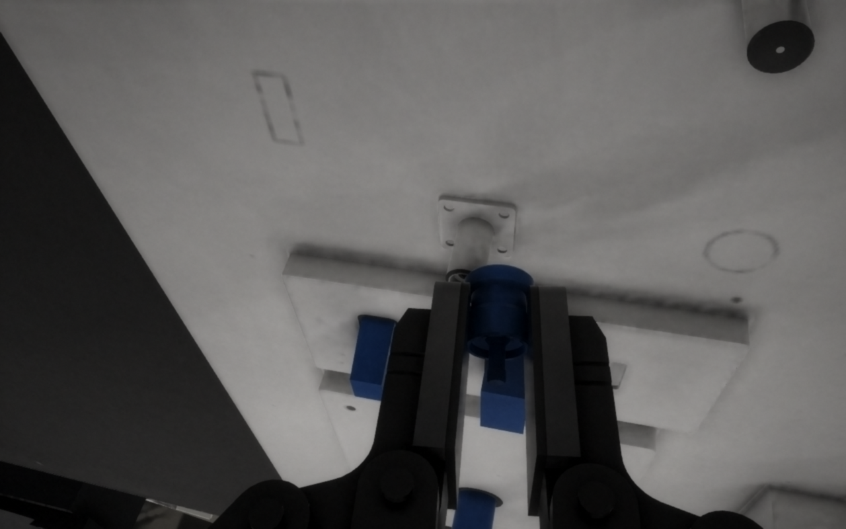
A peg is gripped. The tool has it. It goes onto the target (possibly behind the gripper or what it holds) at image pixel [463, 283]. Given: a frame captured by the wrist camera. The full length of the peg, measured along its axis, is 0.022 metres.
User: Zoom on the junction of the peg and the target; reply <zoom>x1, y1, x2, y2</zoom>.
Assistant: <zoom>380, 210, 620, 450</zoom>
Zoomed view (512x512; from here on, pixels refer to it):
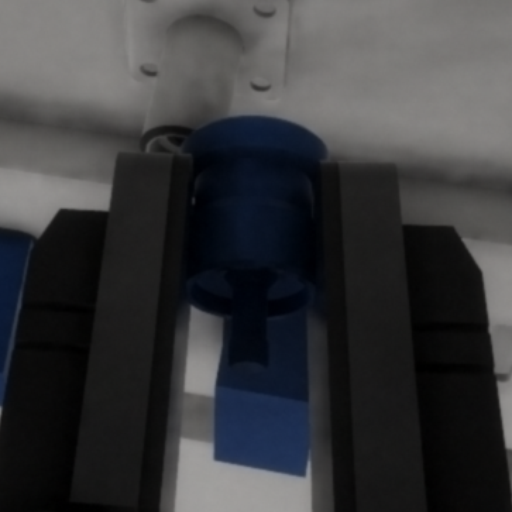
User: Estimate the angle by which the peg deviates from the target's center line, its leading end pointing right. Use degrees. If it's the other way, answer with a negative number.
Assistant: -8
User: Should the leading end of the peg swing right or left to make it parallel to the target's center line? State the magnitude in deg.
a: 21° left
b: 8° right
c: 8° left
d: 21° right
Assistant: b
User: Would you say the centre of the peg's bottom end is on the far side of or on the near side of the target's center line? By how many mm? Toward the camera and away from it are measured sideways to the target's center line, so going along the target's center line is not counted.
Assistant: near side, 6 mm
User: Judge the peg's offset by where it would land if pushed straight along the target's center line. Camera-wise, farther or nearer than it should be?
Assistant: Nearer
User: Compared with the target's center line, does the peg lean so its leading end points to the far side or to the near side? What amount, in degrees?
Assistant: near side, 6°
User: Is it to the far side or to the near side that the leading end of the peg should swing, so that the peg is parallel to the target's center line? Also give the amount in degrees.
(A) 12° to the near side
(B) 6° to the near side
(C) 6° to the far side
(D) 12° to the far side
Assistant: C
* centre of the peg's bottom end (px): (253, 151)
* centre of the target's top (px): (179, 155)
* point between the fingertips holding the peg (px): (251, 278)
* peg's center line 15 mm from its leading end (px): (250, 294)
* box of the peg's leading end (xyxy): [180, 112, 329, 186]
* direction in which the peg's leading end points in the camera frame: [0.08, -0.86, 0.51]
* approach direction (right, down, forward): [0.22, -0.78, 0.58]
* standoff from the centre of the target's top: 2 mm
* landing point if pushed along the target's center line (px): (257, 134)
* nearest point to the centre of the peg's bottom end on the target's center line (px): (175, 171)
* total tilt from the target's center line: 10°
